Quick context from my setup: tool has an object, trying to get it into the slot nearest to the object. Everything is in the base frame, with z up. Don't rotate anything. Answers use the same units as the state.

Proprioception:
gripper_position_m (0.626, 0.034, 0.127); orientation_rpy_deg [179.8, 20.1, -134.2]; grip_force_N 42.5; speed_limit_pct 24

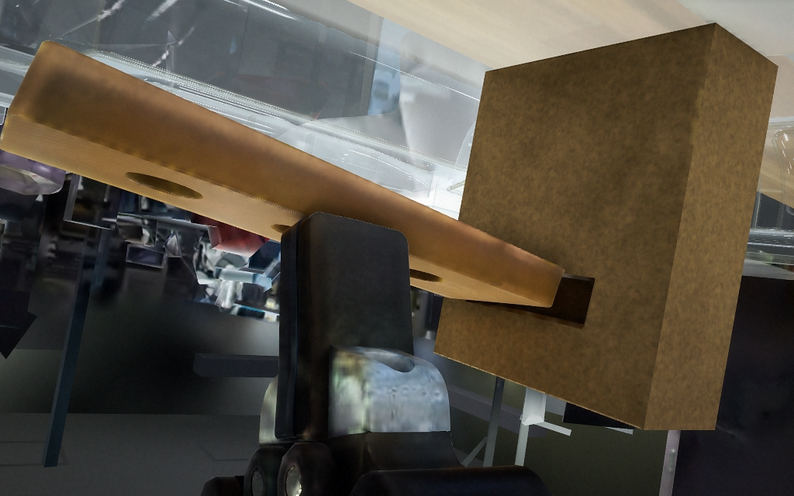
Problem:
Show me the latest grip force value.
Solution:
42.5 N
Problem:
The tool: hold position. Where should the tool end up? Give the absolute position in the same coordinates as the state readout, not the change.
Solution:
(0.626, 0.034, 0.127)
